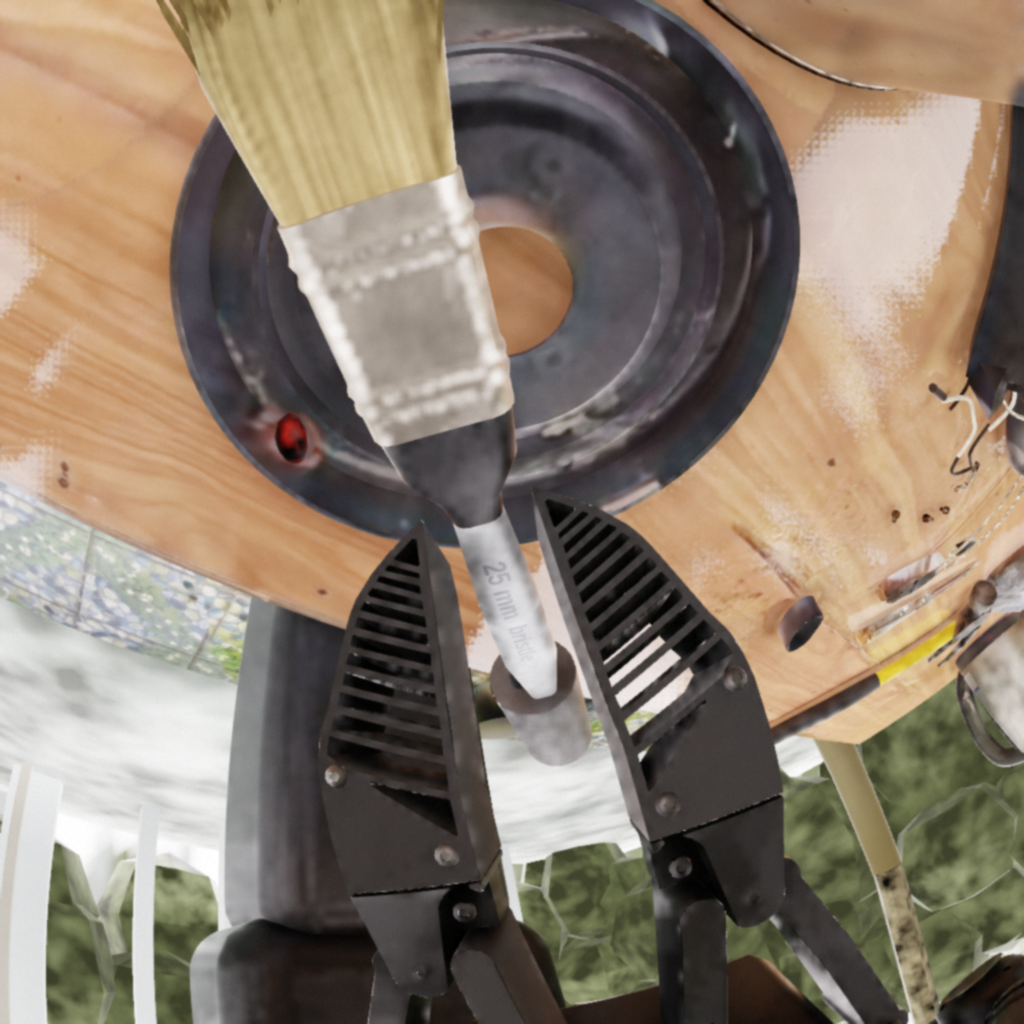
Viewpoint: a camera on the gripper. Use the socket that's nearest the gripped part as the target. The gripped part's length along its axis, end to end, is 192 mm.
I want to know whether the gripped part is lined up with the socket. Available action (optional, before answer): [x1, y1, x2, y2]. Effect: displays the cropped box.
[460, 540, 640, 720]
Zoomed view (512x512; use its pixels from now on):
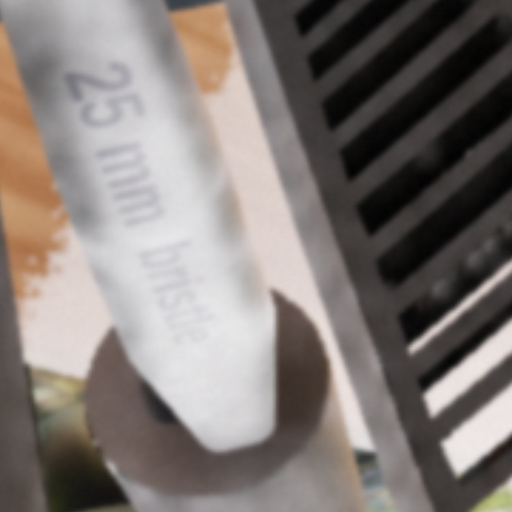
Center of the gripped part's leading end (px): (235, 423)
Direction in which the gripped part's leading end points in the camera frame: [0.17, 0.62, 0.76]
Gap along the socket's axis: 3.4 mm
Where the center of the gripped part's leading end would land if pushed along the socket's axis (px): (240, 434)
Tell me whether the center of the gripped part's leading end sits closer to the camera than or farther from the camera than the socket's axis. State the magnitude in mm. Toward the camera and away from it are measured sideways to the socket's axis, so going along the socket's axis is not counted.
8.4 mm closer
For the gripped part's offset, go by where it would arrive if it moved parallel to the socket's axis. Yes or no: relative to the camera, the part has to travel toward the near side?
No
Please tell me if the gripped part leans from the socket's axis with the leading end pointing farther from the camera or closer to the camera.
Farther
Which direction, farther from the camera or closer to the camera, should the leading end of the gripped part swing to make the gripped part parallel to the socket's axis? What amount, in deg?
5° closer
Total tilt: 6°
